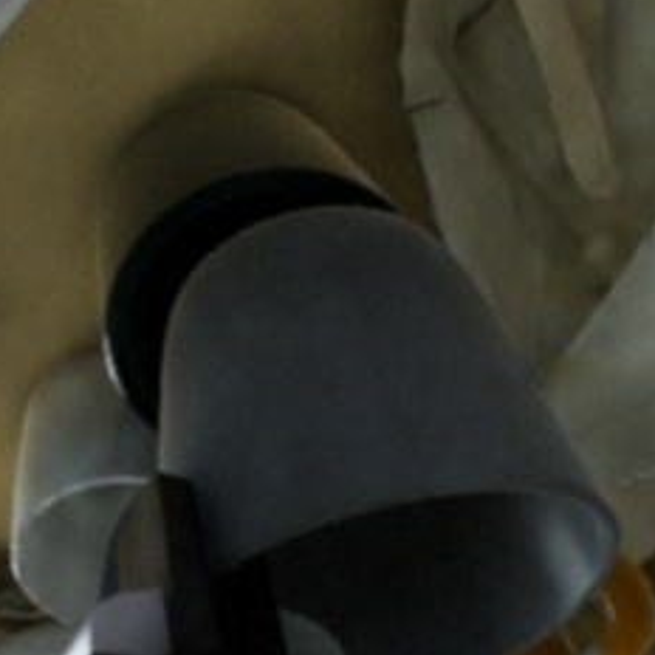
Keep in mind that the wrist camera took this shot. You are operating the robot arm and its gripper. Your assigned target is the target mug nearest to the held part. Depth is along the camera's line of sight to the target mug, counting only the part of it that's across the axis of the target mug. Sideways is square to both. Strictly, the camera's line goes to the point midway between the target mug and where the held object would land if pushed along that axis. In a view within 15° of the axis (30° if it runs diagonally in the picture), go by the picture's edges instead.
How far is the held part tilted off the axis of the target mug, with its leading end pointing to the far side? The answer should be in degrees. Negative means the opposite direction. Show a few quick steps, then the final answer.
If it were straight, the held part would be seen about 33° from end-on
It's seen about 45° from end-on
Its tail end leans 45 - 33 = 12° to the far side, so its leading end points to the near side
So: -12
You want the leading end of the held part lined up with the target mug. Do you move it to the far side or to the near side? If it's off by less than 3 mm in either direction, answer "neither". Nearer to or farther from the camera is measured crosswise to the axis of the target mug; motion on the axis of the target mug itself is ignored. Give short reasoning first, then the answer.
Leading end at [318, 325], target mug at [276, 332]
Gap along the axis ≈ 20.3 mm
Pushed straight in, it lands at [299, 290]
Its miss has a component of 27.9 px to the near side
Scale that way ≈ 3.1 px/mm
Offset = 27.9 / 3.1 = 9.0 mm
So: far side
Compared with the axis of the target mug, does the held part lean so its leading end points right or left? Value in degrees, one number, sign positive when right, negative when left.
9
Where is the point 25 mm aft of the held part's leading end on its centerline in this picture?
[338, 397]
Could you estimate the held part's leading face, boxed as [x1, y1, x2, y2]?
[169, 204, 460, 422]
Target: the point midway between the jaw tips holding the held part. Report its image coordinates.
[182, 514]
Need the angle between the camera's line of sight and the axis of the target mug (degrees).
32 degrees
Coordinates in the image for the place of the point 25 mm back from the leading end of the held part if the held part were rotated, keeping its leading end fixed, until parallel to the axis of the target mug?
[347, 377]
